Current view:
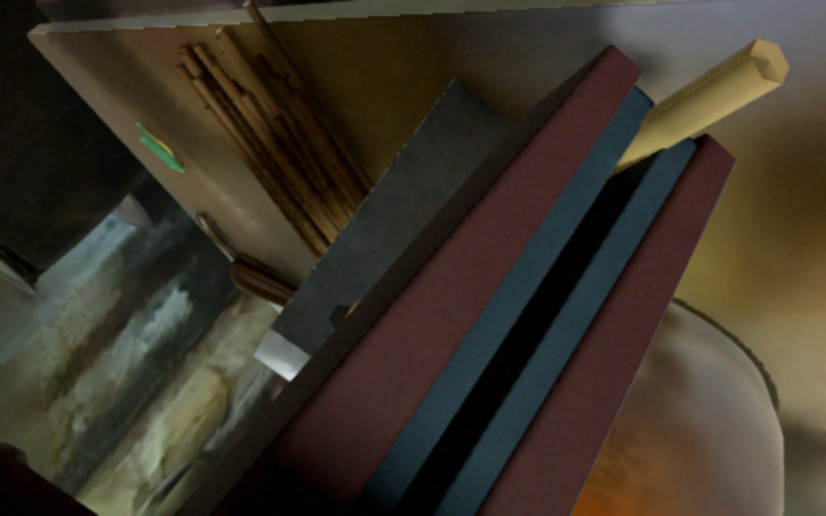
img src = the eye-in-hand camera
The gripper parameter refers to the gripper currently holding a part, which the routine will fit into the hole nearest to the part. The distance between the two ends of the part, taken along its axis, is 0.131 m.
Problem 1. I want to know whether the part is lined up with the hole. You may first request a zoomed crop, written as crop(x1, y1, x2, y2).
crop(260, 260, 430, 430)
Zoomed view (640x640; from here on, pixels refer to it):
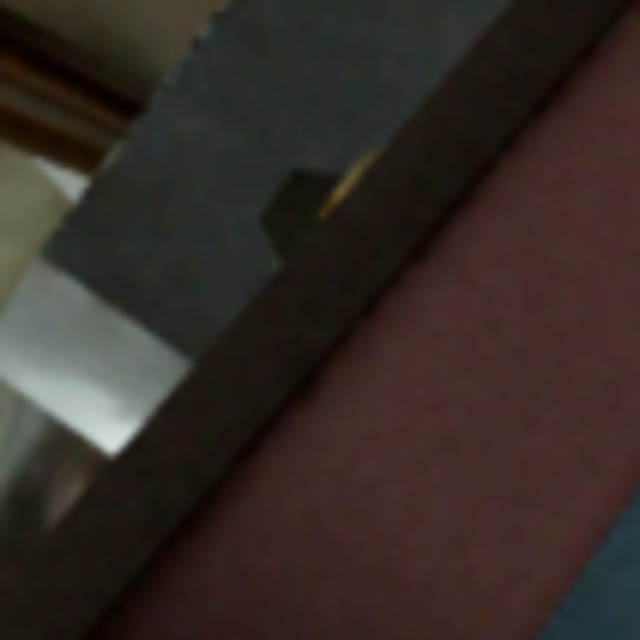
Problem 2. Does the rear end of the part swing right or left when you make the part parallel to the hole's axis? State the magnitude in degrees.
Can't tell exactly from this view: probably between 74 degrees left and 15 degrees right. I'd look again from closer, or from another side.
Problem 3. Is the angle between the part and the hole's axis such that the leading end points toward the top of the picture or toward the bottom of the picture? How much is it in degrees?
Hard to tell from this view: probably between 35 degrees up and 54 degrees down. A closer look or another angle would help.
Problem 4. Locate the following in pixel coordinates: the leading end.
[330, 216]
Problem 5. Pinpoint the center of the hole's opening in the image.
[325, 228]
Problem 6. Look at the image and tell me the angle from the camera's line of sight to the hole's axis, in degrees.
15
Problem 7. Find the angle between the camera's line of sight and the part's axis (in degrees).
17
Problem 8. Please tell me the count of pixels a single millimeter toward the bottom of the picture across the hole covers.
13.8
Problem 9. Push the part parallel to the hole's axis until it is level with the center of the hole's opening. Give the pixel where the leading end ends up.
[315, 230]
